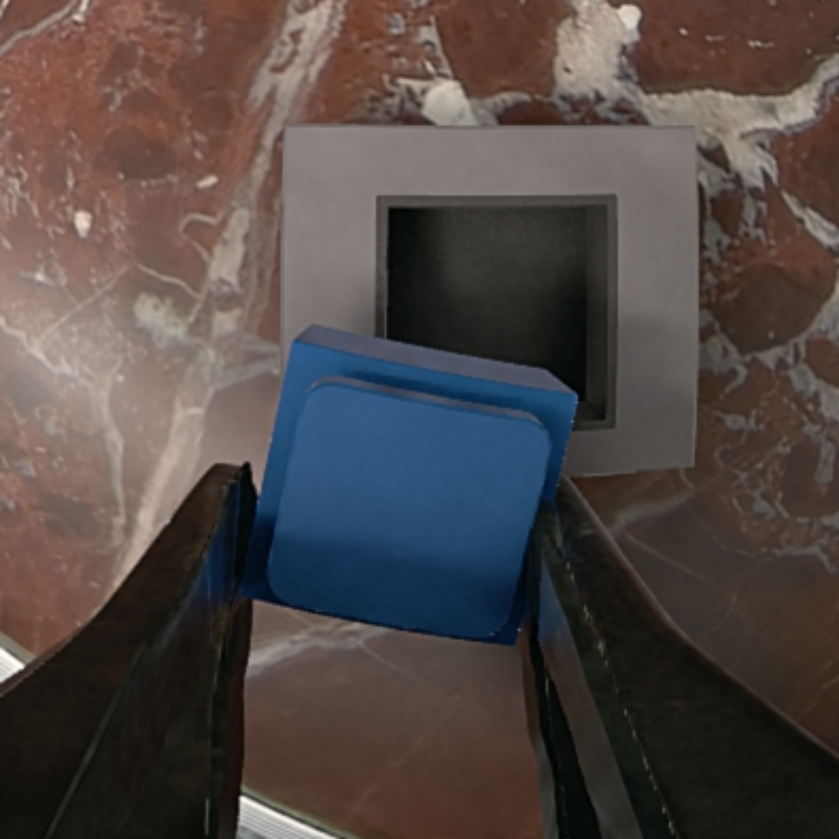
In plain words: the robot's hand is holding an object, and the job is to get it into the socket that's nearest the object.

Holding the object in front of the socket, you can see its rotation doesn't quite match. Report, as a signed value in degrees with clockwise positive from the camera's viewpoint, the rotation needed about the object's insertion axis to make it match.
-11 degrees

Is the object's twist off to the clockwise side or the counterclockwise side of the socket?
clockwise

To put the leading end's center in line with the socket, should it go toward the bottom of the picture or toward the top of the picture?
Up

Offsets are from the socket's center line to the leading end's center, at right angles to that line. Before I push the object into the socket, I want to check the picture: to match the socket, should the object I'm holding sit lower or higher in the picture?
higher
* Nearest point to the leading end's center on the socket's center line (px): (510, 327)
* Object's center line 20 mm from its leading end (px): (406, 507)
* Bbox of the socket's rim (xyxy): [384, 204, 608, 425]
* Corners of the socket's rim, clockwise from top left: (386, 204), (608, 204), (606, 420), (384, 425)
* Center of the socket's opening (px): (498, 317)

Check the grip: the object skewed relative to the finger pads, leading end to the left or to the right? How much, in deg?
Right, 1°

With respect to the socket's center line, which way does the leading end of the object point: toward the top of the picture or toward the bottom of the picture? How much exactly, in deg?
Down, 1°
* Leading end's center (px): (404, 461)

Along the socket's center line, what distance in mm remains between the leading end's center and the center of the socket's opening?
Can't tell exactly when looking along the axis: roughly 3 to 16 mm. A look from the side would help.

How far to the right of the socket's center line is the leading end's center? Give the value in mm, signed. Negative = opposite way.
-13.9

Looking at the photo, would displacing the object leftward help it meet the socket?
No
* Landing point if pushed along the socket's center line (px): (404, 437)

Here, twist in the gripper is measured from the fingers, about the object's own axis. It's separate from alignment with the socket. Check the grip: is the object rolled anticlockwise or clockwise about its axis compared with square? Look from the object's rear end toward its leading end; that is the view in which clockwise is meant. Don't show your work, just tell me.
Clockwise
